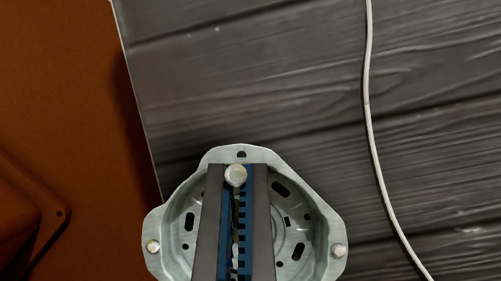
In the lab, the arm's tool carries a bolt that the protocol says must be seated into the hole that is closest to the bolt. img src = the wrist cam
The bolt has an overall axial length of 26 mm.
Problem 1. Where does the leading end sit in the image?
[238, 167]
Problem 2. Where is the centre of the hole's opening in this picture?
[241, 155]
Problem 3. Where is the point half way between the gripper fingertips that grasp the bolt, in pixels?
[238, 185]
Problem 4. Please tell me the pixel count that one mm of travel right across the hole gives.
2.1
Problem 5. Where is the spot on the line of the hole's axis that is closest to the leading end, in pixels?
[238, 167]
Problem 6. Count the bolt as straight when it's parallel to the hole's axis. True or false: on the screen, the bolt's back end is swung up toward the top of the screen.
True
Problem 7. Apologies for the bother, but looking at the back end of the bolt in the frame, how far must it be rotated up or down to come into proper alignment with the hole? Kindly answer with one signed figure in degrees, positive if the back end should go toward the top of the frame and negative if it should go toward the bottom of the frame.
-5°
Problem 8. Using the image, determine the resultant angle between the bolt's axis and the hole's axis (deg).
5°
